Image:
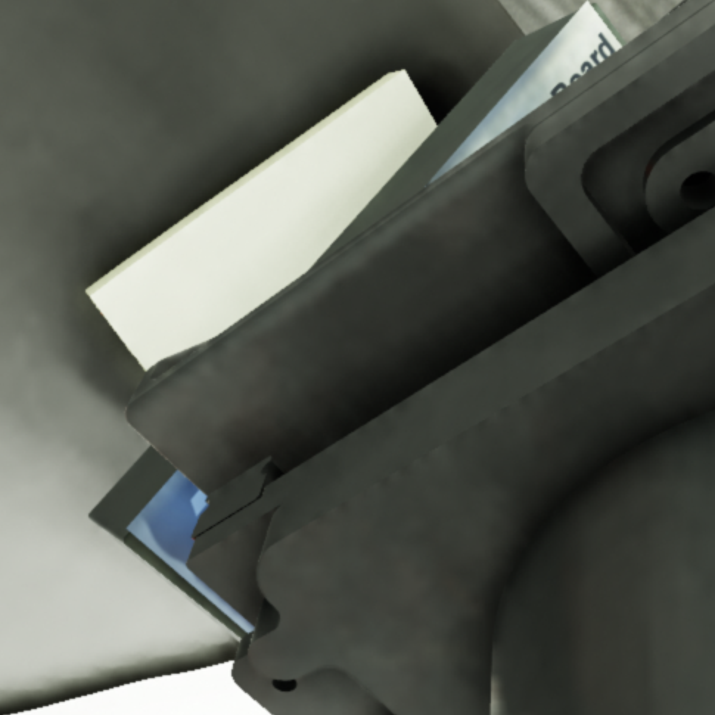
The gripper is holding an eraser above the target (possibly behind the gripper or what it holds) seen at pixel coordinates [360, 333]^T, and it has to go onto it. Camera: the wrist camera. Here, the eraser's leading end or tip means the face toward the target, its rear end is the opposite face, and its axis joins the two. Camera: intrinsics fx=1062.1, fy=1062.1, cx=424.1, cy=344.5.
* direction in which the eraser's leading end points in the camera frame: [-0.49, 0.04, 0.87]
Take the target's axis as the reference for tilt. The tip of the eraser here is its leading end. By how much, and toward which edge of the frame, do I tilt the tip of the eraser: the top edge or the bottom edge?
8° toward the top edge
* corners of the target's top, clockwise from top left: (85, 294), (405, 66), (577, 363), (316, 596)
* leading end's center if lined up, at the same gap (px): (395, 340)
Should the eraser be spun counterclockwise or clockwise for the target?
Clockwise
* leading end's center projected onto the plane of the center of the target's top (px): (381, 341)
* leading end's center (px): (417, 349)
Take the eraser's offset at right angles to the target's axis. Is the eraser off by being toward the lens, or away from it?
Away from the lens, 5 mm.
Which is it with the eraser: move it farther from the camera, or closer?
Move it closer to the camera, 5 mm.
